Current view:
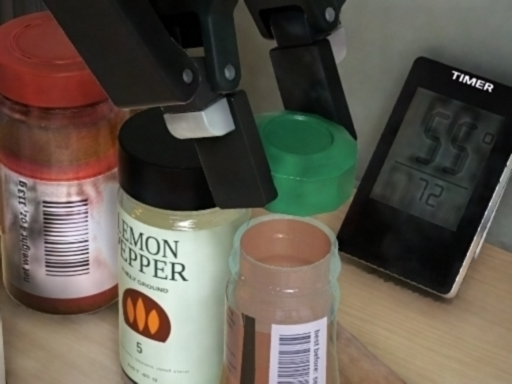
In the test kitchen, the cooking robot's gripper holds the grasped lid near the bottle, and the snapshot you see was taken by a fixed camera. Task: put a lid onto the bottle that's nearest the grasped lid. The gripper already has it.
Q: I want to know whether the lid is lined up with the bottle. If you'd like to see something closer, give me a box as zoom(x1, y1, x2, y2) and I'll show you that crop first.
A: zoom(210, 110, 420, 320)
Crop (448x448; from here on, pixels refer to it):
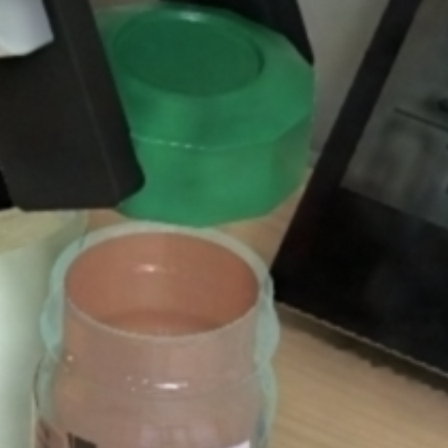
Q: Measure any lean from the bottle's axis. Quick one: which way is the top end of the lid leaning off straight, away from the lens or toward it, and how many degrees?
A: Toward the lens, 2°
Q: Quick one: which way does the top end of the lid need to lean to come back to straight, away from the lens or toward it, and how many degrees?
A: Away from the lens, 2°
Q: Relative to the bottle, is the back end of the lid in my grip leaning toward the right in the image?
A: Yes
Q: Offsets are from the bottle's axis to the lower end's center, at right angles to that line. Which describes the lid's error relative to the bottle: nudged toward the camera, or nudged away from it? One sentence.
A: It's nudged toward the camera.
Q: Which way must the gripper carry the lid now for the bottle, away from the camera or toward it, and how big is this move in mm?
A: Away from the camera, 2 mm.
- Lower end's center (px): (173, 149)
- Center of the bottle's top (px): (161, 279)
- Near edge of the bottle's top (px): (158, 343)
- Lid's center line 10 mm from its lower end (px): (182, 94)
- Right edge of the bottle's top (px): (274, 284)
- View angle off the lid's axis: 56 degrees
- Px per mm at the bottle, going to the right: 6.4
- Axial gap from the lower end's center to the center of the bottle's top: 25 mm
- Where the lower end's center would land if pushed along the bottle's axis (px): (167, 287)
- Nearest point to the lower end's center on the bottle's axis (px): (168, 141)
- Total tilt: 5 degrees
